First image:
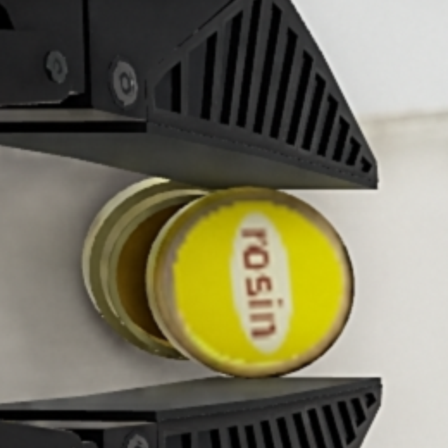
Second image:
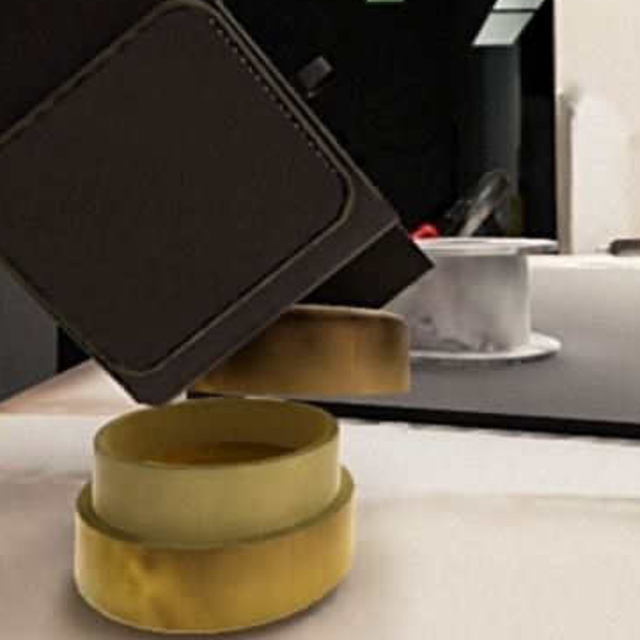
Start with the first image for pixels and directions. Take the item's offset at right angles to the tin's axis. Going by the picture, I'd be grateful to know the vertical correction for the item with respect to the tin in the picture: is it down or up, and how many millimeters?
Up, 0.8 mm
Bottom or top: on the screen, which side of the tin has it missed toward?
bottom
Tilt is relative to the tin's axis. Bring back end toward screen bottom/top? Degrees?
Toward screen bottom, 11°
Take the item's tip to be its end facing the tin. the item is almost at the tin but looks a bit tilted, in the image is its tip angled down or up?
its tip is angled down.
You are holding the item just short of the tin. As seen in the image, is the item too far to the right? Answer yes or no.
Yes
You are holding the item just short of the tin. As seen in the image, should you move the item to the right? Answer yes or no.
No
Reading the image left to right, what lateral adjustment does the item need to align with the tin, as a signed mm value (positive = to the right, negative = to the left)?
-6.2 mm
